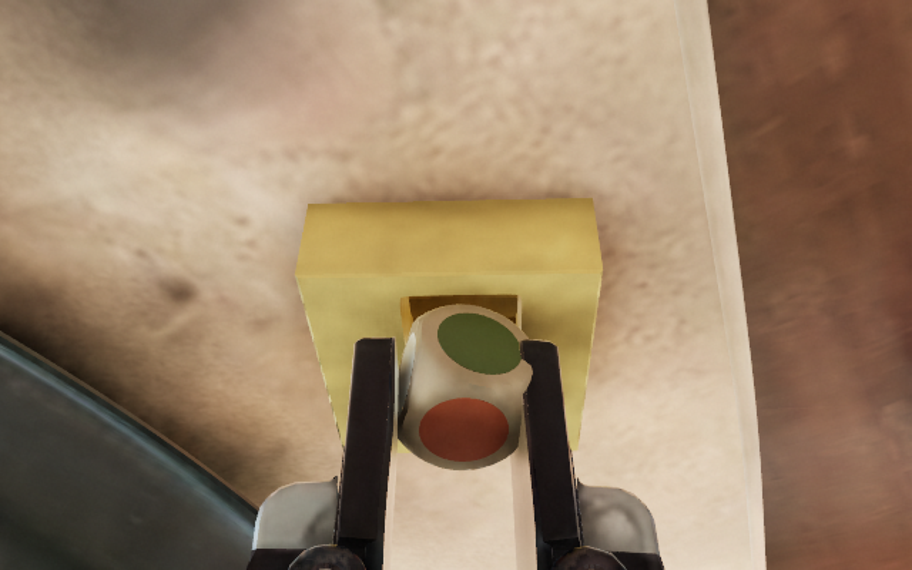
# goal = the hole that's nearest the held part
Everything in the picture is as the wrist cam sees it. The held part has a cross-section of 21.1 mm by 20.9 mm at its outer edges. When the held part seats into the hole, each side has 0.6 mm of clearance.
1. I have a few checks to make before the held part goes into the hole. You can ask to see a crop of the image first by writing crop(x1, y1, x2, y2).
crop(350, 250, 590, 490)
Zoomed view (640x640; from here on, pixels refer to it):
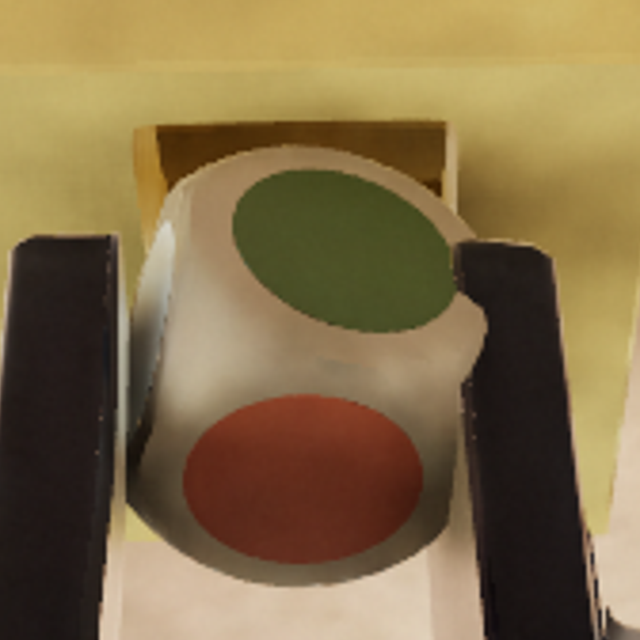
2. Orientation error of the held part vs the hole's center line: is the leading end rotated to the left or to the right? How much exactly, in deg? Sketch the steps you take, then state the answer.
Leading end at (295, 258)
20 mm back along its center line: (301, 466)
If it were straight, that would be at (293, 508)
The difference has a component of 7.2 px to the right
At about 15.9 px/mm, that's 7.2 / 15.9 = 0.5 mm
Its tail end leans asin(0.5 / 20) = 1° that way, so its leading end points to the left
Answer: 1° left
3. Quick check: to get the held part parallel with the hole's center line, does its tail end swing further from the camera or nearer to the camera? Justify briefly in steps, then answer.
If it were straight, the held part would be seen about 53° from end-on
It's seen about 41° from end-on
Its tail end leans 53 - 41 = 12° nearer to the camera, so its leading end points further from the camera
Answer: further
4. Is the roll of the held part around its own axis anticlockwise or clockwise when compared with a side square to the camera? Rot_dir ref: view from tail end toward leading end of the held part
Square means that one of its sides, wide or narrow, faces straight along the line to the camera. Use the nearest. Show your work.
Across its leading end, its midline runs from (151, 228) to (436, 287)
Square to the camera, that would run from (147, 261) to (444, 254)
So it's rolled about 17° clockwise
Answer: clockwise
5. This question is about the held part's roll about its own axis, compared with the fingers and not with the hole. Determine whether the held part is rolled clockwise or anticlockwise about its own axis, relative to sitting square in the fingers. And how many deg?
14° clockwise
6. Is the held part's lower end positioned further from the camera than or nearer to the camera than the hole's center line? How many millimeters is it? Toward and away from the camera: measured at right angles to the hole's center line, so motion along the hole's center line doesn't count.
0.1 mm nearer
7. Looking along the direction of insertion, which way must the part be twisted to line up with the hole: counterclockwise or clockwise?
counterclockwise
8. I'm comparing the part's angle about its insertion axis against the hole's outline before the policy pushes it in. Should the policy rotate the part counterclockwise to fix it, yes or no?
Yes.
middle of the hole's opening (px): (298, 223)
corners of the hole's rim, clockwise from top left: (126, 124), (459, 118), (452, 314), (154, 318)
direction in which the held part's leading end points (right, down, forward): [-0.01, -0.59, 0.81]
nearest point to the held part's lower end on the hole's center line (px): (298, 258)
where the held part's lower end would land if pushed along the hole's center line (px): (296, 223)
